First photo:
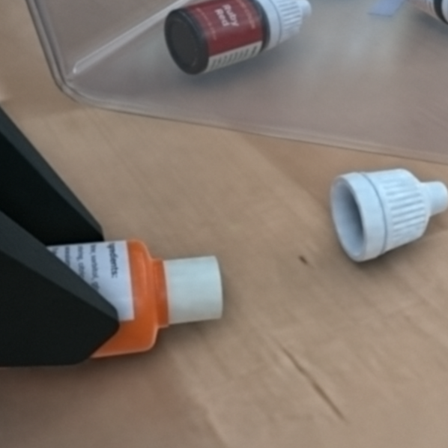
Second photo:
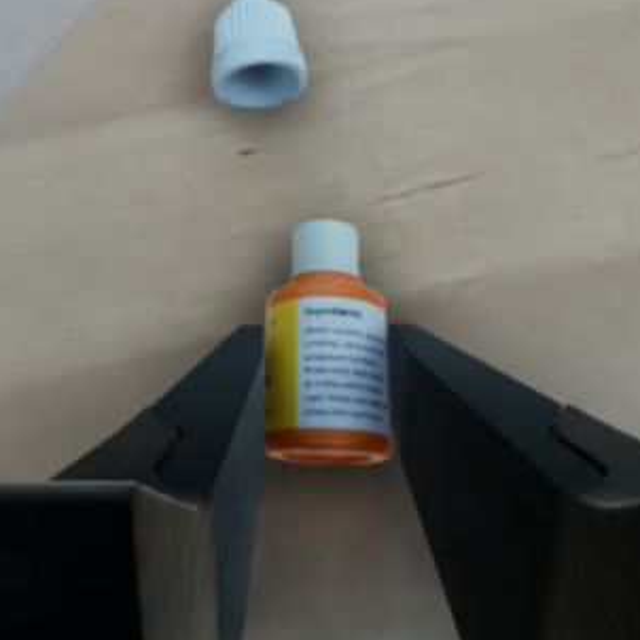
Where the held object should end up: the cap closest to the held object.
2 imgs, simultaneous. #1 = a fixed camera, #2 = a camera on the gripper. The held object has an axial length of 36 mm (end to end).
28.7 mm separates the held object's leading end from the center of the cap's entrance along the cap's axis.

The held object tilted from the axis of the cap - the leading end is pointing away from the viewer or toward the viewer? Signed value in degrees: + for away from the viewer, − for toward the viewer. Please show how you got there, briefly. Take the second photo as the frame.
If it were straight, the held object would be seen about 71° from end-on
It's seen about 65° from end-on
Its tail end leans 71 - 65 = 6° toward the viewer, so its leading end points away from the viewer
Final answer: 6

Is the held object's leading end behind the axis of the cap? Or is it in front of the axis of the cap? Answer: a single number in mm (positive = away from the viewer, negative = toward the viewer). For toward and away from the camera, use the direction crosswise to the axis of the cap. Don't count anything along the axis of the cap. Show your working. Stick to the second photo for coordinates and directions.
The second photo: leading end at (324, 233), cap at (260, 86)
The first photo: leading end at (217, 287), cap at (347, 219)
Let g be the gap along the axis, d the offset away from the second photo's camera, and s the offset to the right in the second photo
s ≈ 7.7 mm
In the second photo it looks 25.6 mm out along the axis: 0.86 g + 0.51 d - 0.02 s = 25.6
In the first photo it looks 6.0 mm across the axis (down is positive): 0.84 d + 0.54 s = 6.0
Solving: g = 28.6 mm, d = 2.2 mm
Final answer: 2.2

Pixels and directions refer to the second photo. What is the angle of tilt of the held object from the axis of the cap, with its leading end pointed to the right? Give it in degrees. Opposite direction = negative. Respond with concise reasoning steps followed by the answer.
Leading end at (324, 233)
30 mm back along its center line: (326, 415)
If it were straight, that would be at (351, 417)
The difference has a component of 25.3 px to the left
At about 6.63 px/mm, that's 25.3 / 6.63 = 3.8 mm
Its tail end leans asin(3.8 / 30) = 7° that way, so its leading end points to the right
Final answer: 7

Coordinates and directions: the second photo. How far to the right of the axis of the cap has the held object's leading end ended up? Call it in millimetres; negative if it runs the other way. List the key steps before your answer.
Leading end at (324, 233), cap at (260, 86)
Gap along the axis ≈ 28.7 mm
Pushed straight in, it lands at (303, 85)
Its miss has a component of 42.5 px to the right
Scale that way ≈ 5.53 px/mm
Offset = 42.5 / 5.53 = 7.7 mm
Final answer: 7.7
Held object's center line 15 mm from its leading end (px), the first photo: (127, 296)
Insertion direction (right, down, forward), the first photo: [0.90, -0.23, 0.37]
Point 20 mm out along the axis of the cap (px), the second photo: (272, 187)
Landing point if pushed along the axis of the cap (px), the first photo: (364, 247)
